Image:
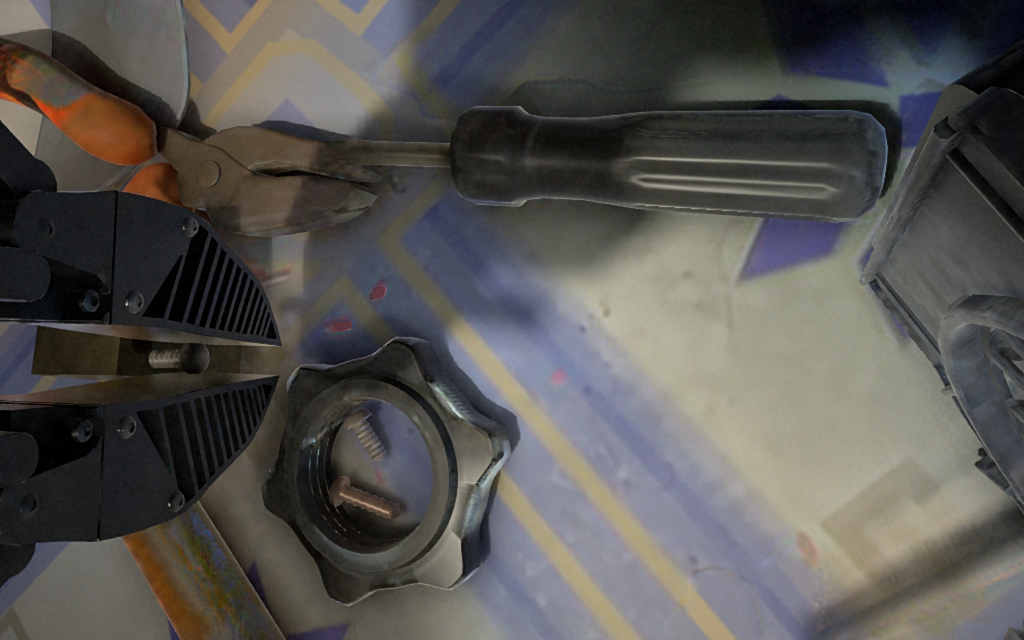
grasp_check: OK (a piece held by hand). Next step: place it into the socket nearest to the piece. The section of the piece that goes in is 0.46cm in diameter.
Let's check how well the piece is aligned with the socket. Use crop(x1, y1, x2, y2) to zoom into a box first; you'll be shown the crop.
crop(120, 300, 250, 430)
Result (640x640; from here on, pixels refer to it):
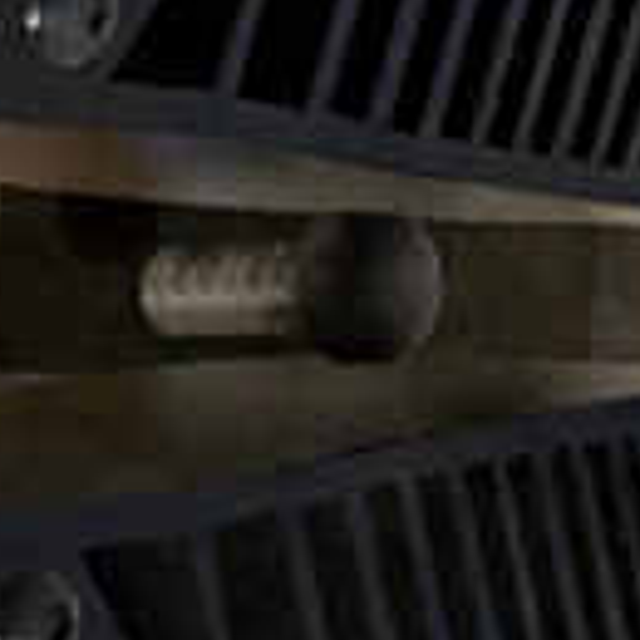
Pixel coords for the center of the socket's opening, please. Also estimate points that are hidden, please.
[110, 208]
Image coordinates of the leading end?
[147, 291]
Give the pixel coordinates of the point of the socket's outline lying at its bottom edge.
[110, 270]
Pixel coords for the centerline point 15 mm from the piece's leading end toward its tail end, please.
[382, 284]
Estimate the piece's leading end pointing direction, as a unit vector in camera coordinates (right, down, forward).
[-0.94, 0.04, 0.35]
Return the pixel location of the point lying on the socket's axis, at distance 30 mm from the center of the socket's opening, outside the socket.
[585, 202]
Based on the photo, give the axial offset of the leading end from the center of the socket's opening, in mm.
2 mm
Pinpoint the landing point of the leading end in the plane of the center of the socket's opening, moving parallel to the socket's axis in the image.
[112, 291]
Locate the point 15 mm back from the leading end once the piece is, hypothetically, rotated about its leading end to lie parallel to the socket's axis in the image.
[380, 291]
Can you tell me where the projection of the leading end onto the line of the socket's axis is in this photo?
[146, 208]
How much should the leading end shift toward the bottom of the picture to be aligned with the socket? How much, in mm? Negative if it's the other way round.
-4
